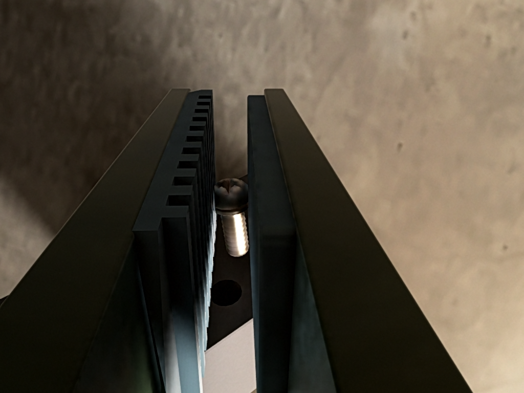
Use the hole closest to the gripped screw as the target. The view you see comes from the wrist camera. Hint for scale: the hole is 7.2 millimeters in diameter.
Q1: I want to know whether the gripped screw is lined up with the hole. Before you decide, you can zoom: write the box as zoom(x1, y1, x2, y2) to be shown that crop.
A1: zoom(160, 160, 330, 330)
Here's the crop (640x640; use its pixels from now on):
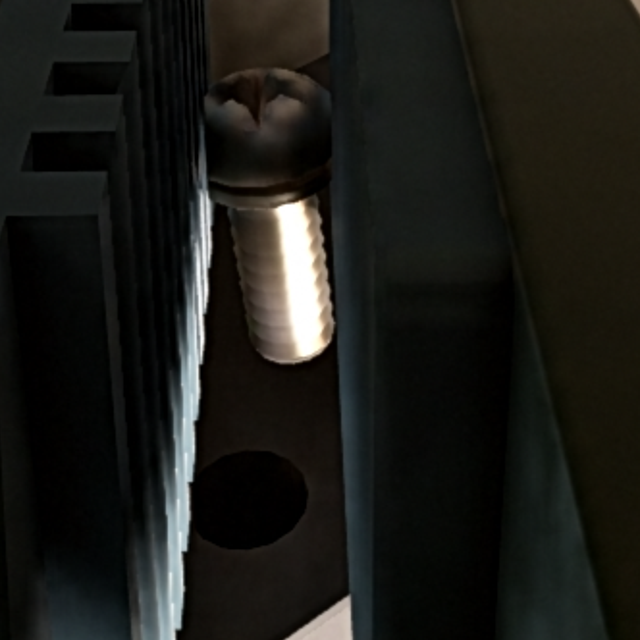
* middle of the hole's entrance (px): (247, 498)
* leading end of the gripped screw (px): (292, 335)
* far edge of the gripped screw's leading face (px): (287, 307)
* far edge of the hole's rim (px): (240, 450)
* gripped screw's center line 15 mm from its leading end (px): (259, 113)
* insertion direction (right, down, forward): [0.06, 0.77, 0.64]
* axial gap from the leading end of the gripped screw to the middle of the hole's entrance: 12.8 mm
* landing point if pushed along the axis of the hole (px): (312, 483)

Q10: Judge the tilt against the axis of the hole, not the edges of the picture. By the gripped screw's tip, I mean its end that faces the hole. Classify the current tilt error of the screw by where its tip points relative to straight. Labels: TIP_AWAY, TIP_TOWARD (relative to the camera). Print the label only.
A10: TIP_TOWARD

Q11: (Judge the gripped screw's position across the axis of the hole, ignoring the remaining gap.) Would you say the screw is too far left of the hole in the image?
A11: No

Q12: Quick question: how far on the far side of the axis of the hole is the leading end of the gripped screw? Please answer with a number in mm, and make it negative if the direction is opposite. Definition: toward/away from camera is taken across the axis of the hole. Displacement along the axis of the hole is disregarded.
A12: 0.2
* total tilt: 3 degrees
